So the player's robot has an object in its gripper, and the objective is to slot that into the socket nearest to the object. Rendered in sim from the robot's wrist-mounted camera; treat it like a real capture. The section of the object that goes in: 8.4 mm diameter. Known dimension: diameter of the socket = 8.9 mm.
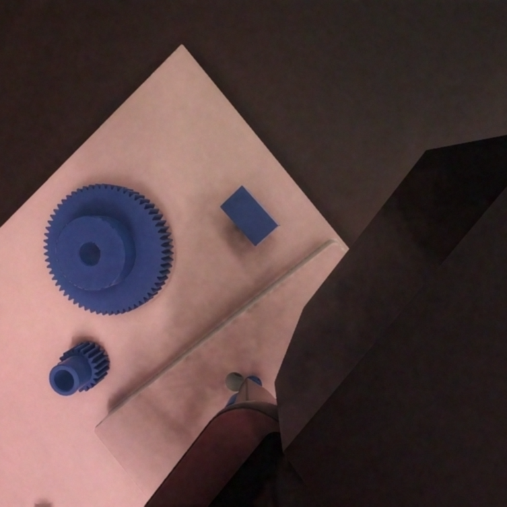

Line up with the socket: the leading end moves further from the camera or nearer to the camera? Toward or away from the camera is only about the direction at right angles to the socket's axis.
further
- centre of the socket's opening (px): (234, 382)
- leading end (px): (252, 384)
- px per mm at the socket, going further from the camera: 2.1
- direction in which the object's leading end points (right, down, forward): [0.17, -0.06, 0.98]
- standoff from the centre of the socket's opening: 1.7 mm
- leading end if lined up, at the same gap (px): (233, 383)
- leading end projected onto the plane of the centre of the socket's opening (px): (253, 382)
